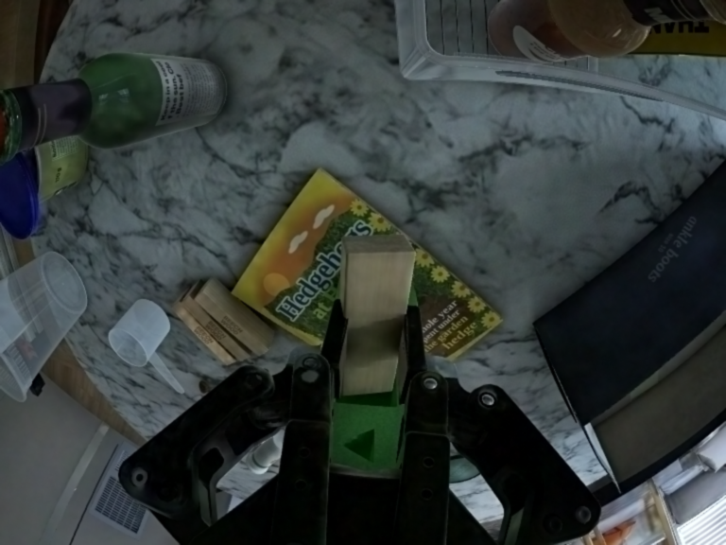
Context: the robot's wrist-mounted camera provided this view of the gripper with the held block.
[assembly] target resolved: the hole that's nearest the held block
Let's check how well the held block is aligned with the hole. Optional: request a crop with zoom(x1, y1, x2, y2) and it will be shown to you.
zoom(220, 190, 520, 490)
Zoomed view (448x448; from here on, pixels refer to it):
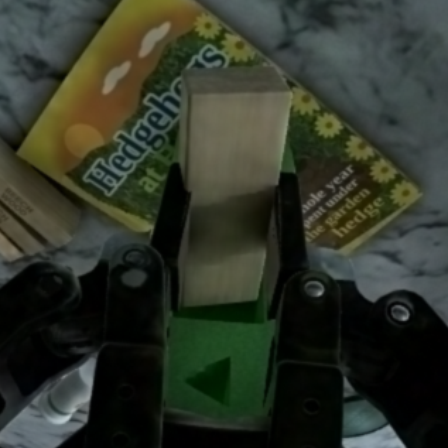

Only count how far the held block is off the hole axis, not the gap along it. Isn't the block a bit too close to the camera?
No

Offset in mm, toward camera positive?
-3.1 mm

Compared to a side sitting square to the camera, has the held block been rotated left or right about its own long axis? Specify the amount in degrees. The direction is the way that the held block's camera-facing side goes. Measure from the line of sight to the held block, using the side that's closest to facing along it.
right, 12 degrees

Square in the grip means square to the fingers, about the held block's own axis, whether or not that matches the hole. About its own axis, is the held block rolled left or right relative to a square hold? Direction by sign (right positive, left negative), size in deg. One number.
13

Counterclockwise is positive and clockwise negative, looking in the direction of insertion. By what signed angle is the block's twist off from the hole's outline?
+12°
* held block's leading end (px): (215, 288)
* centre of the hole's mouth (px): (216, 297)
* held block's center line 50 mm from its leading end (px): (223, 166)
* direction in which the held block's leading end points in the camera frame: [-0.04, 0.87, 0.50]
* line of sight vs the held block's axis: 41 degrees

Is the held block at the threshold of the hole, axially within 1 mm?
yes
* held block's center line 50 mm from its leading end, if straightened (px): (227, 166)
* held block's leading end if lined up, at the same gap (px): (216, 295)
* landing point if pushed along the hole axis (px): (215, 289)
